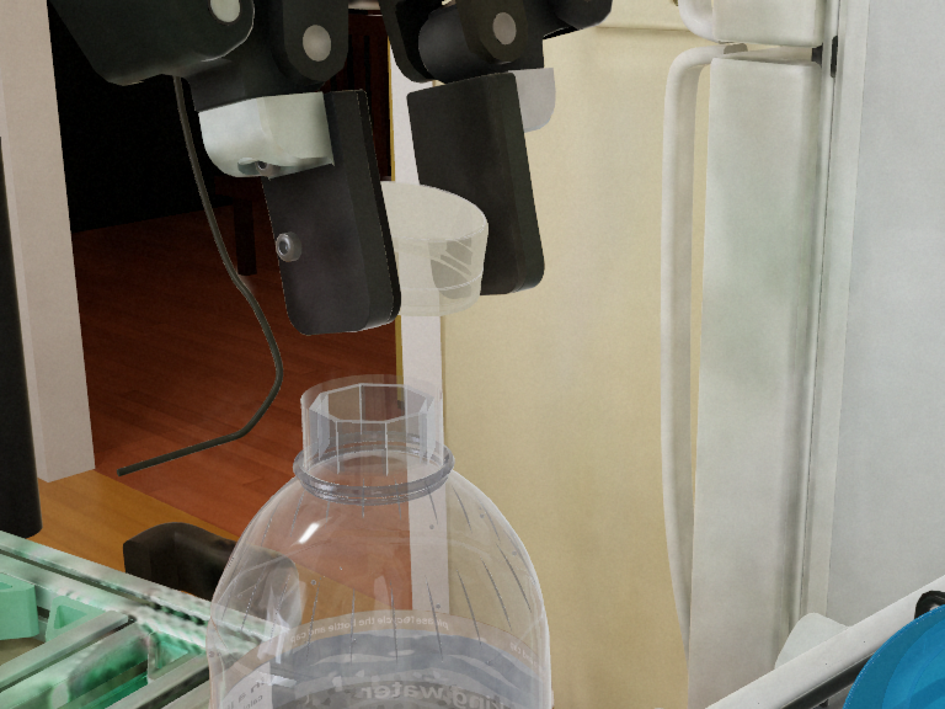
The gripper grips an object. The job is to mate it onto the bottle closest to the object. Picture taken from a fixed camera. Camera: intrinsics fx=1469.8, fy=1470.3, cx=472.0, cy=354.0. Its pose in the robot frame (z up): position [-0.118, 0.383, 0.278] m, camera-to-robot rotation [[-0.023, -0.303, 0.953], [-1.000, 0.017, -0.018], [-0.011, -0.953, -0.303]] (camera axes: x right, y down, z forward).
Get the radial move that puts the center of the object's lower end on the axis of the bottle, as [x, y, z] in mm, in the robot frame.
[-2.2, 5.5, 0.0]
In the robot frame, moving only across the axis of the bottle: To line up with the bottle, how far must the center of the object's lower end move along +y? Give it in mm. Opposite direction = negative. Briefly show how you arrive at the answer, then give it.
Move right ≈ -5.6 mm, along [0.04, -1.00, 0.00]
Move farther from the camera ≈ -1.9 mm, along [1.00, 0.04, 0.00]
y: -5.6 × -1.0 + -1.9 × 0.04 = 5.5 mm
Final answer: +5.5
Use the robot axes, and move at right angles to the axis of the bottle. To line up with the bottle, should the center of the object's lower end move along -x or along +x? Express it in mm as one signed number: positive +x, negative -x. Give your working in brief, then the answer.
Move right ≈ -5.6 mm, along [0.04, -1.00, 0.00]
Move farther from the camera ≈ -1.9 mm, along [1.00, 0.04, 0.00]
x: -5.6 × 0.04 + -1.9 × 1.0 = -2.1 mm
Final answer: -2.1
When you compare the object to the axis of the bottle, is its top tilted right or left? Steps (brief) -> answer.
Leading end at (400, 280)
10 mm back along its center line: (408, 227)
If it were straight, that would be at (399, 223)
The difference has a component of 9.6 px right
At about 5.92 px/mm, that's 9.6 / 5.92 = 1.6 mm
Its top leans asin(1.6 / 10) = 9° that way, so its leading end points left
Final answer: right
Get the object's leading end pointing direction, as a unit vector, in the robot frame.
[0.16, 0.17, -0.97]
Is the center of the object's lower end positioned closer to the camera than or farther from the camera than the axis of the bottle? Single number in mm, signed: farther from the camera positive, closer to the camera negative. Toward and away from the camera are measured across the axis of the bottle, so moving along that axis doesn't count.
+1.9
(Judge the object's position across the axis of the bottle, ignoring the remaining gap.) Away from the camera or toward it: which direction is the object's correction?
Toward the camera.
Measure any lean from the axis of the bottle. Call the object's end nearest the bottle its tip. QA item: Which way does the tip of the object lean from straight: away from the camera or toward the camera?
The tip leans 10° away from the camera.
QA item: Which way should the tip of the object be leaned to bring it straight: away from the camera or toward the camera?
The tip should be leaned 10° toward the camera.
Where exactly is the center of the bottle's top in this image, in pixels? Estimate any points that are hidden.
(372, 402)
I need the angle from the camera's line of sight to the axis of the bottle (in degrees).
71 degrees
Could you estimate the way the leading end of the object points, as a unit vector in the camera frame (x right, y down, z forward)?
[-0.16, 0.88, 0.44]
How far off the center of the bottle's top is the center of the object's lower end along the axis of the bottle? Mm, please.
21.3 mm
